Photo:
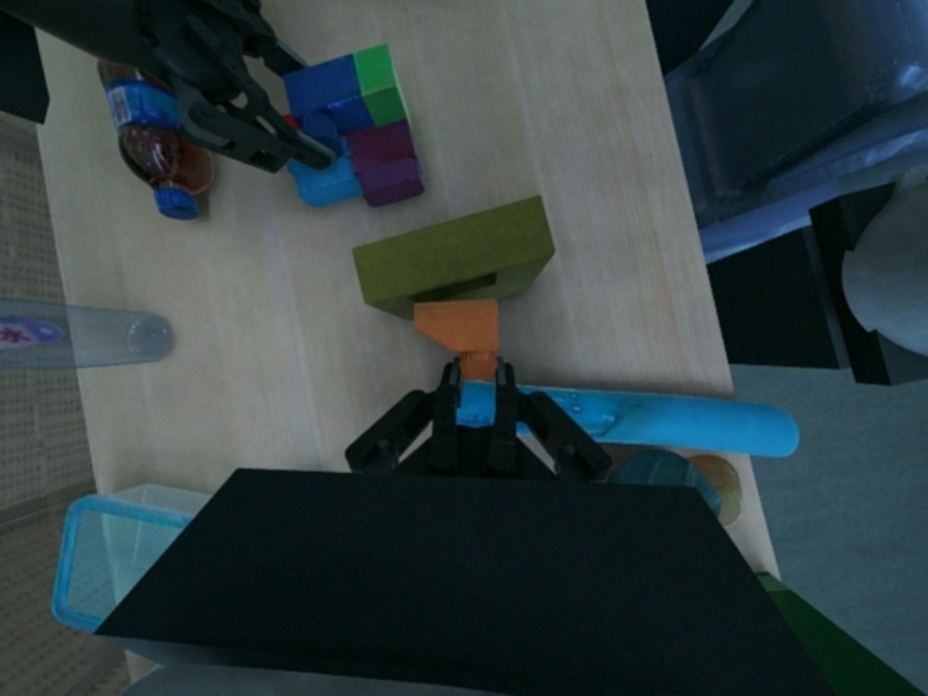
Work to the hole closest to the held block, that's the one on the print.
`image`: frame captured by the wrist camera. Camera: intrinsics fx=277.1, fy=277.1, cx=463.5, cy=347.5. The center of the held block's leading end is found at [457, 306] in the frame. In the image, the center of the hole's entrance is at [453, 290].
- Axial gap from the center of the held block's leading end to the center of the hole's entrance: 10.8 mm
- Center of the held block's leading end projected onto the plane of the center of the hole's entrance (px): [453, 293]
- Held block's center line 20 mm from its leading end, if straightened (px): [463, 331]

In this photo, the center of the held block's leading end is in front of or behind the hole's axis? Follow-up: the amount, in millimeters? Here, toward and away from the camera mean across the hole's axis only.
Hard to tell from this view: probably between 4.0 mm behind and 23.0 mm behind. A closer look or another angle would help.

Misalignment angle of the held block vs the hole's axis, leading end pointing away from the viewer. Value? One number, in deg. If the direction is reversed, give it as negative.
+8

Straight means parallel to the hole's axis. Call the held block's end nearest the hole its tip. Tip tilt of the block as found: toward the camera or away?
As found, the tip is tilted 8° away from the camera.

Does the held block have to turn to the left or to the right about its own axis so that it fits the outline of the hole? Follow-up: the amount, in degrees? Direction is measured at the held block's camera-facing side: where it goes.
0°

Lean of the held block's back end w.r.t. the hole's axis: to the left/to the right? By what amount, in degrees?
12° left

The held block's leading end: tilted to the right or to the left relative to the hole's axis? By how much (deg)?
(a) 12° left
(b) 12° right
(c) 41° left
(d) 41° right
b
